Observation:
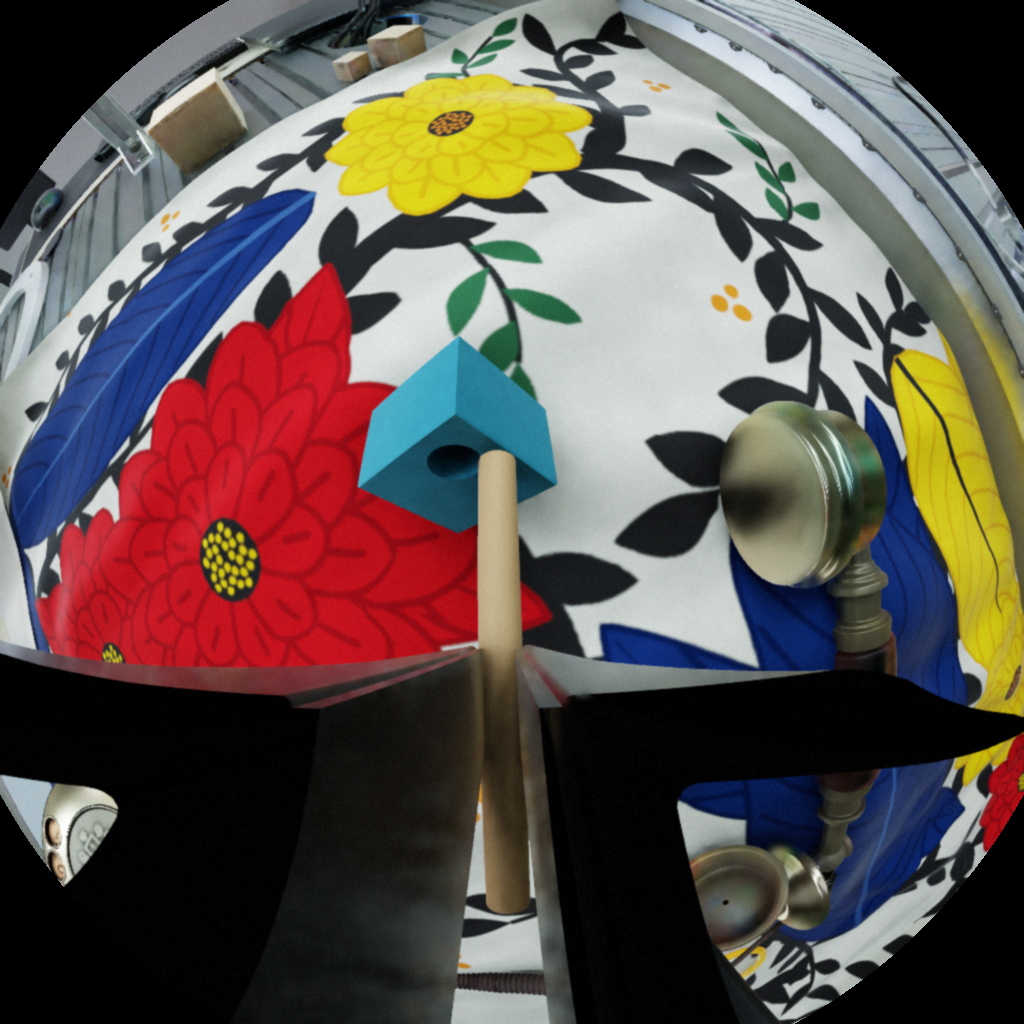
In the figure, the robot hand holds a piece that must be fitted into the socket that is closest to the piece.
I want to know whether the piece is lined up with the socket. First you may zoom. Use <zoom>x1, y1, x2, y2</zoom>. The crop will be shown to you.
<zoom>410, 340, 680, 610</zoom>
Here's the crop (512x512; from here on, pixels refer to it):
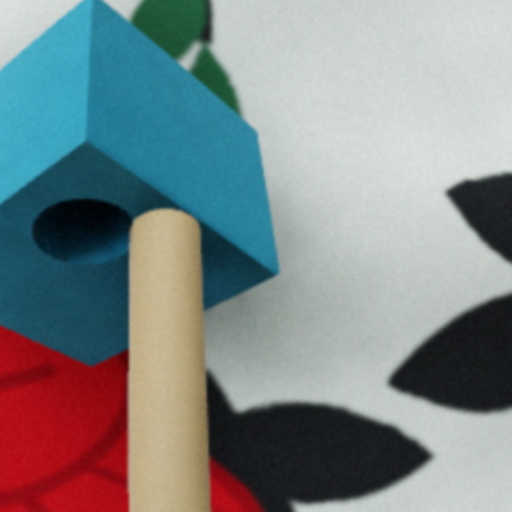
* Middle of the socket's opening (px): (84, 233)
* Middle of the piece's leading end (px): (165, 225)
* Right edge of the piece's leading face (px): (200, 226)
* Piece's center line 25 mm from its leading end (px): (168, 443)
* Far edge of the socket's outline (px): (87, 264)
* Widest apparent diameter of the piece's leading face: 70 px
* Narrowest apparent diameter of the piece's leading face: 37 px
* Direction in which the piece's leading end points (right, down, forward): [-0.03, -0.91, 0.42]
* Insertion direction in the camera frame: [-0.06, -0.86, 0.51]
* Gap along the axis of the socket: 1.9 mm
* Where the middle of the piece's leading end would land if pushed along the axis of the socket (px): (164, 212)
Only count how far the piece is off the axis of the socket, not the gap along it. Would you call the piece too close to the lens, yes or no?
Yes
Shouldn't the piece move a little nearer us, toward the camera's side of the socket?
No
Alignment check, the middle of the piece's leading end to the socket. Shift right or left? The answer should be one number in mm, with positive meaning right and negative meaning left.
-9.1
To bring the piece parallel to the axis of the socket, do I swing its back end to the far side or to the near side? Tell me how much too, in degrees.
Near side, 6°
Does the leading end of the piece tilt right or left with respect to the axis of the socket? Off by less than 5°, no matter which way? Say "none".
none
